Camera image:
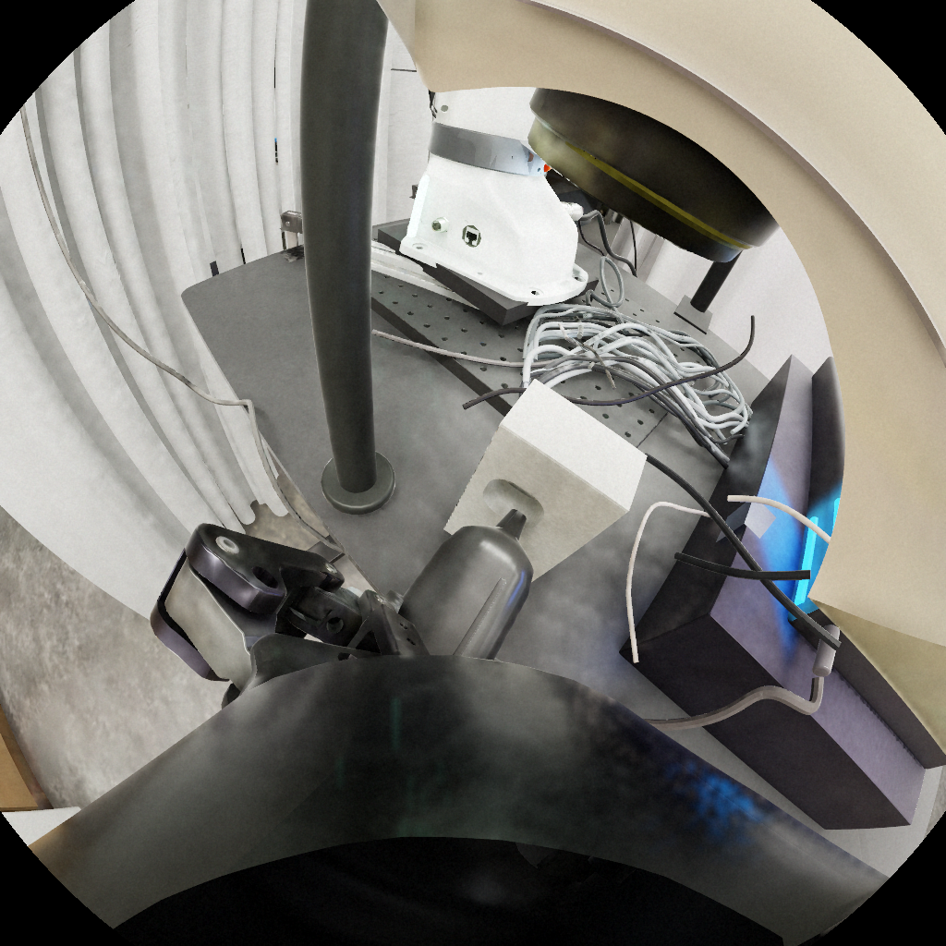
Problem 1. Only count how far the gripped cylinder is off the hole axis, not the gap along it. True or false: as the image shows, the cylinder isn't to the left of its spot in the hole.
True

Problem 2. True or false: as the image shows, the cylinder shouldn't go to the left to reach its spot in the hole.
False

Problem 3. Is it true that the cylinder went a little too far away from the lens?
Yes
